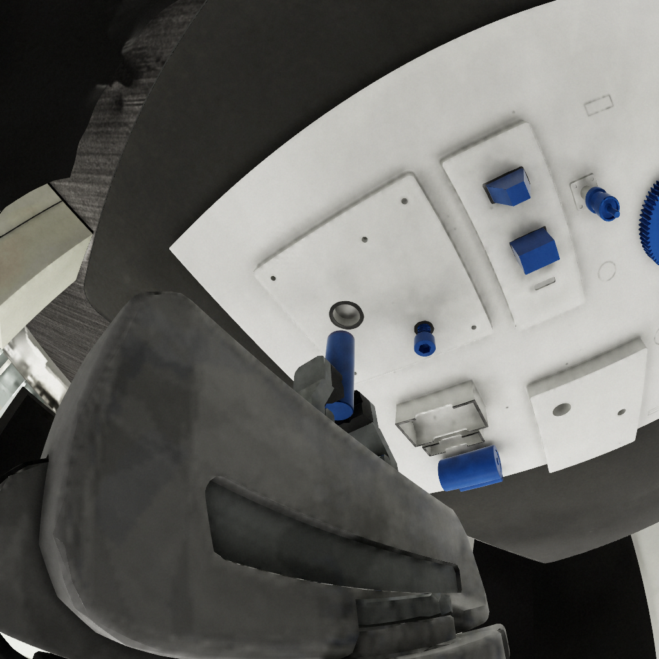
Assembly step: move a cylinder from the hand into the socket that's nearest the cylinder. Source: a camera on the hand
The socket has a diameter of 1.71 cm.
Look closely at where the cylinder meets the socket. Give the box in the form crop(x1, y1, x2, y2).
crop(240, 260, 390, 410)
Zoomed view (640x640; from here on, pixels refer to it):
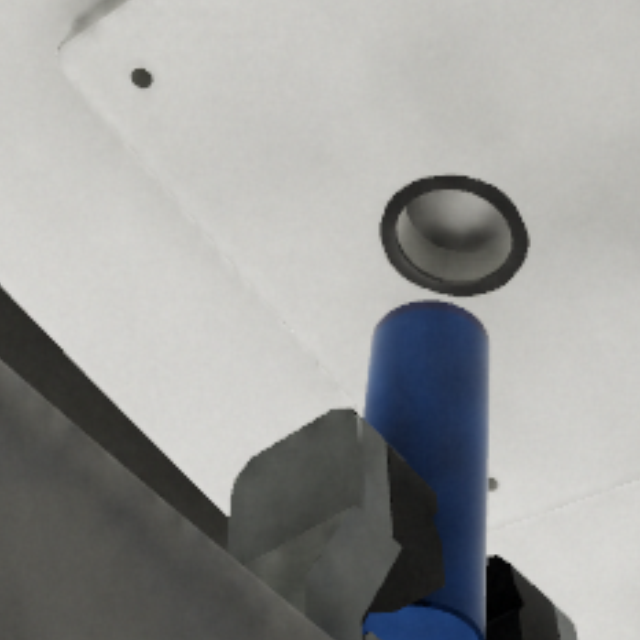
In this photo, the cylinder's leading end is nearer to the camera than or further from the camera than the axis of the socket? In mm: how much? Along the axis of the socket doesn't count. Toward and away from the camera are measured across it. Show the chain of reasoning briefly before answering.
Leading end at (430, 343), socket at (453, 238)
Gap along the axis ≈ 21.5 mm
Pushed straight in, it lands at (453, 248)
Its miss has a component of 9.8 px further from the camera
Scale that way ≈ 5.44 px/mm
Offset = 9.8 / 5.44 = 1.8 mm
Answer: 1.8 mm further
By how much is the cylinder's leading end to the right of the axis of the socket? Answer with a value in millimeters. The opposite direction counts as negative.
0.3
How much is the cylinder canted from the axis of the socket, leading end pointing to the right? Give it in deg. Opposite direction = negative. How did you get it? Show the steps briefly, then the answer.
Leading end at (430, 343)
30 mm back along its center line: (423, 510)
If it were straight, that would be at (391, 505)
The difference has a component of 32.2 px to the right
At about 8.39 px/mm, that's 32.2 / 8.39 = 3.8 mm
Its back end leans asin(3.8 / 30) = 7° that way, so its leading end points to the left
Answer: -7
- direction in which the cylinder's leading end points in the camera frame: [0.06, -0.64, 0.77]
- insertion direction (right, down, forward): [0.18, -0.62, 0.76]
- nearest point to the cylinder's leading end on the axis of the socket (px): (430, 332)
